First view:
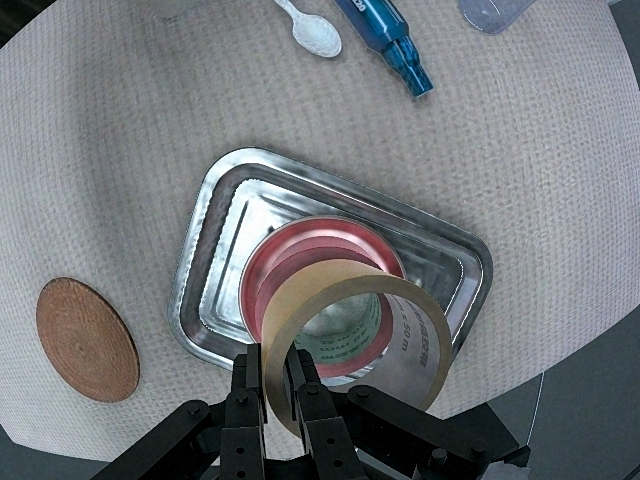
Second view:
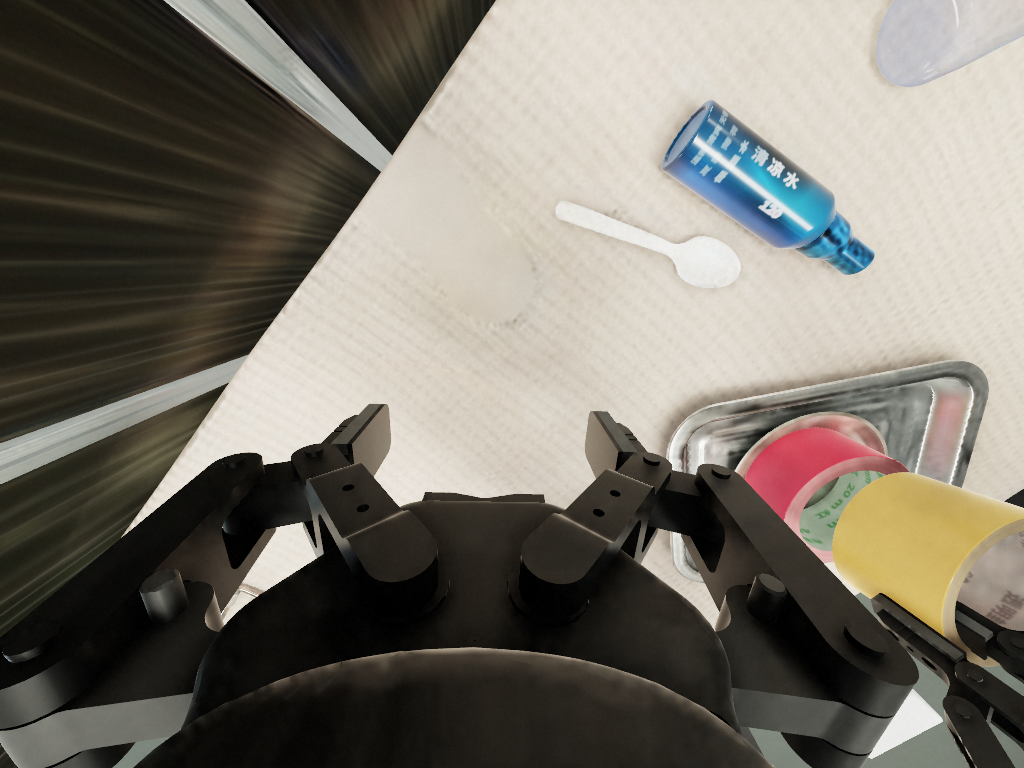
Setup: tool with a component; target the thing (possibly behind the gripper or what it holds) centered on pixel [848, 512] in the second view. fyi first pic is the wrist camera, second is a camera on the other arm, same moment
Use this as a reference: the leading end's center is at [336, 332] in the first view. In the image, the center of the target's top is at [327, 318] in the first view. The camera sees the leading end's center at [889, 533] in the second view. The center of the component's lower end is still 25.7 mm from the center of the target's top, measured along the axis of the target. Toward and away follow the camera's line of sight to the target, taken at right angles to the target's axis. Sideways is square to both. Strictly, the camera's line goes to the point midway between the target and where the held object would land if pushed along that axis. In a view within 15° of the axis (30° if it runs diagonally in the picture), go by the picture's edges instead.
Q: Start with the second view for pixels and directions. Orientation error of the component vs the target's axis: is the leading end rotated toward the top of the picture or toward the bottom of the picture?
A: down

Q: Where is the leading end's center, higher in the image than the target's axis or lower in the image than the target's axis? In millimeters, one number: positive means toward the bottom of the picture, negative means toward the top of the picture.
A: -4.5
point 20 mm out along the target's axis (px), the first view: [329, 331]
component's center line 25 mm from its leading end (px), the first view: [347, 348]
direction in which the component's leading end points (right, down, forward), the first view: [-0.19, -0.06, 0.98]
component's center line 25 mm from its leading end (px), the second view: [937, 556]
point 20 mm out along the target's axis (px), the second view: [875, 531]
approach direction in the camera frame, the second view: [-0.04, -0.32, 0.95]
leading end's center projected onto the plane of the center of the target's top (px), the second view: [853, 508]
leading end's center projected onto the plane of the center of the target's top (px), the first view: [333, 316]
